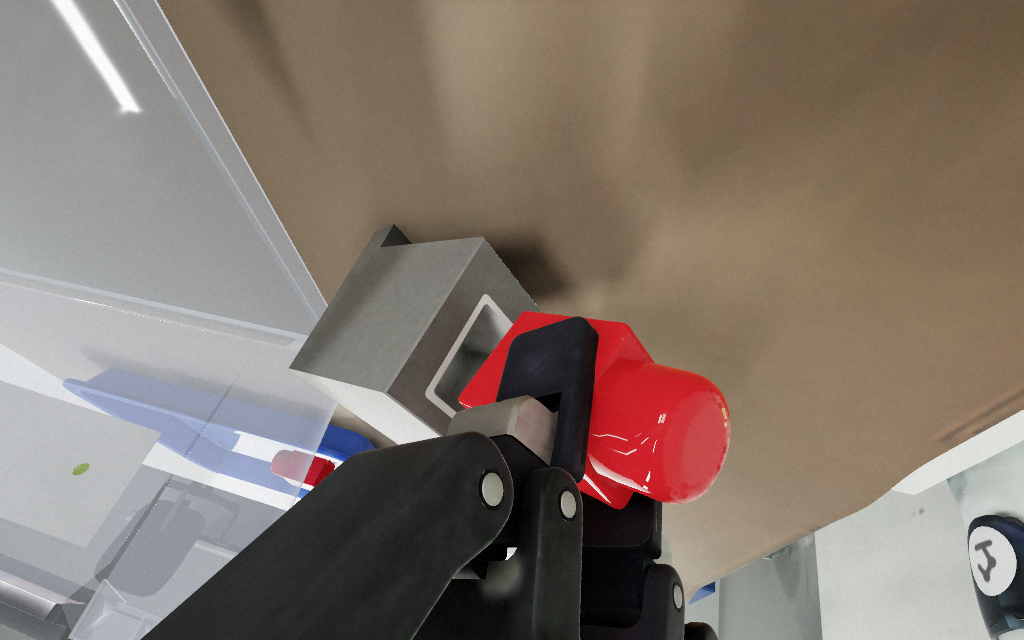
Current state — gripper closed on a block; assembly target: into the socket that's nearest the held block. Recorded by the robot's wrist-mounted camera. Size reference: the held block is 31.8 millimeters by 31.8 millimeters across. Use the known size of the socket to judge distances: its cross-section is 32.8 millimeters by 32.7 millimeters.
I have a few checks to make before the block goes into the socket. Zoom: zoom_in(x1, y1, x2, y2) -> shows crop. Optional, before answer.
zoom_in(250, 60, 780, 590)
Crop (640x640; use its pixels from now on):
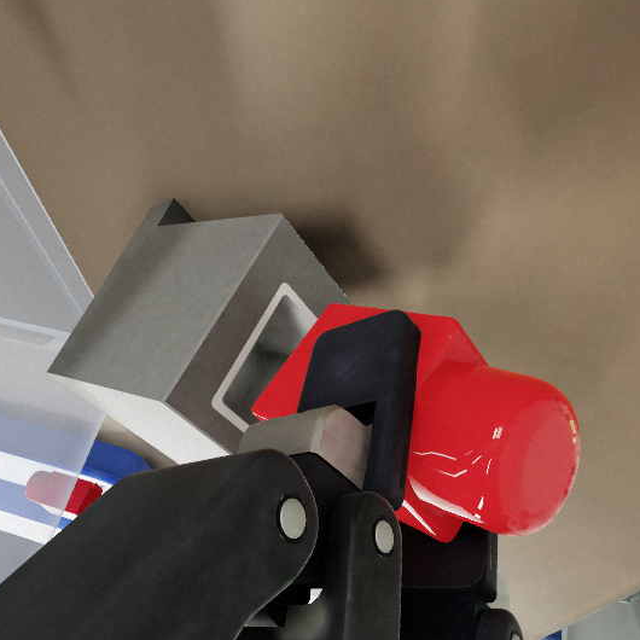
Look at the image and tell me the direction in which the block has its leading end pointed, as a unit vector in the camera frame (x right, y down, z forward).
[-0.60, -0.09, 0.80]
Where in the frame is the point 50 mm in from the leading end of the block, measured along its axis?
(511, 453)
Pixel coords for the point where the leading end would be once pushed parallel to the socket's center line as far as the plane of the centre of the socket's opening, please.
(279, 385)
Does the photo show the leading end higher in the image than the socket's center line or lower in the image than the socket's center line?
lower
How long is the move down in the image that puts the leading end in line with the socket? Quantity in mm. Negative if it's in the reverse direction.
-1.8
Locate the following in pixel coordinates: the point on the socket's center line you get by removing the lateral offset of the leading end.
(341, 388)
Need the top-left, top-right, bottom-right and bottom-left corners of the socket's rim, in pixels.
(284, 292), (347, 363), (295, 464), (220, 401)
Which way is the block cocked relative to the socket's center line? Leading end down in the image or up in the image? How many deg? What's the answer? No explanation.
up, 4.8°
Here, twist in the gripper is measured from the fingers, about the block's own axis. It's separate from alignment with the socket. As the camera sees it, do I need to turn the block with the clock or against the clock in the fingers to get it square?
against
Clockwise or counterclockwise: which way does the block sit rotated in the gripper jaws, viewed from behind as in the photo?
Clockwise
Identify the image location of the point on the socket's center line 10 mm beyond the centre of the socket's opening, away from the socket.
(318, 384)
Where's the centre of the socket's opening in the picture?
(290, 380)
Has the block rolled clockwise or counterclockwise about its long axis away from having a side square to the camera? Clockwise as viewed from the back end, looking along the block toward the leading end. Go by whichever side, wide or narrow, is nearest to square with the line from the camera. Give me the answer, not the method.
clockwise
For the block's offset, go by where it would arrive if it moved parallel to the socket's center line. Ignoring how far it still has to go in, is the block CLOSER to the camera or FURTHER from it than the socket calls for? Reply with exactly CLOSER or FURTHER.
CLOSER
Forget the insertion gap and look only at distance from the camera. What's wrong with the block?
Too close to the camera.
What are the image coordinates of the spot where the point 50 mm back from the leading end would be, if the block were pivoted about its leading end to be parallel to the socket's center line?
(538, 432)
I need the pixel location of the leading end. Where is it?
(330, 394)
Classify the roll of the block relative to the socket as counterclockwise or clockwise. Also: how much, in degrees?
clockwise, 3.0°
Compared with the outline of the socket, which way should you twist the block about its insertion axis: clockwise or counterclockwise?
Twist it counterclockwise.
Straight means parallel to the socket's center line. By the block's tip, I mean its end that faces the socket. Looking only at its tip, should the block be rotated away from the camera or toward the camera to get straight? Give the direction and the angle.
Toward the camera, 9.6°
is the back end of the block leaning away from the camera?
no
